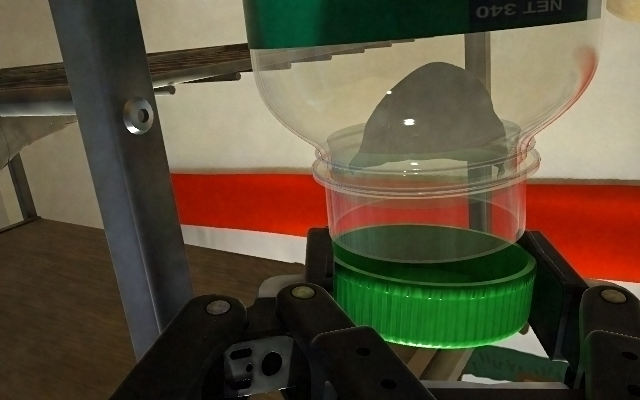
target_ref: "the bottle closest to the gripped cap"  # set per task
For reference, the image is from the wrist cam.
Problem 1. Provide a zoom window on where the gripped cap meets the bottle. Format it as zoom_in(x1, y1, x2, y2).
zoom_in(200, 10, 580, 390)
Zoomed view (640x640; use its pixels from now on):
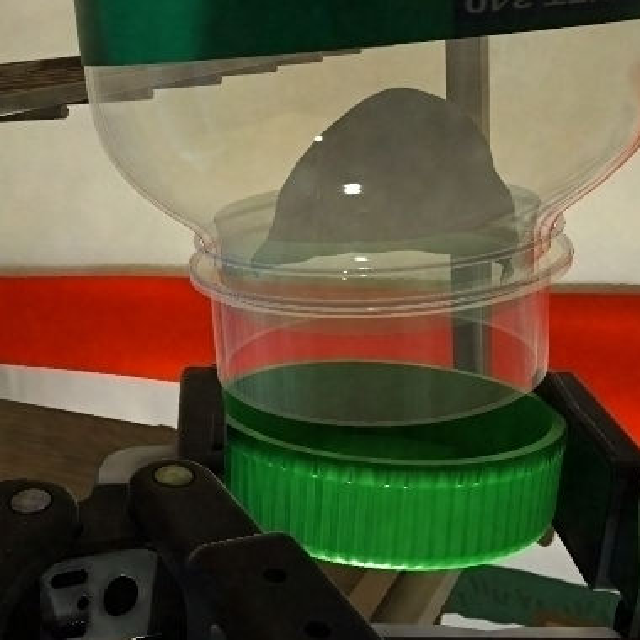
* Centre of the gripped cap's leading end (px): (381, 402)
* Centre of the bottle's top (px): (376, 360)
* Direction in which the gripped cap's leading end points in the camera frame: [0.01, -0.98, -0.21]
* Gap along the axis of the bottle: 1.19 cm
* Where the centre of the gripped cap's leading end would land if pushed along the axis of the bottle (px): (378, 337)
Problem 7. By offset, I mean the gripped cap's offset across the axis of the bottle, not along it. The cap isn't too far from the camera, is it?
Yes, it is.
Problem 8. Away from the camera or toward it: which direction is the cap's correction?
Toward the camera.
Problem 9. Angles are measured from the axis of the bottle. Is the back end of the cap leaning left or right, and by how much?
Left, 5°
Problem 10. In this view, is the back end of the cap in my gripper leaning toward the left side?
Yes
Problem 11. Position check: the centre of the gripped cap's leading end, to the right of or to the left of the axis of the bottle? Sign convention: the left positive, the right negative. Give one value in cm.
-0.05
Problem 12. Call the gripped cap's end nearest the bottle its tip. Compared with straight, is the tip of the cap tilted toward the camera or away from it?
The tip is tilted 7° away from the camera.
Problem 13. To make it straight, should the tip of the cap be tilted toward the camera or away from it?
The tip should be tilted 7° toward the camera.
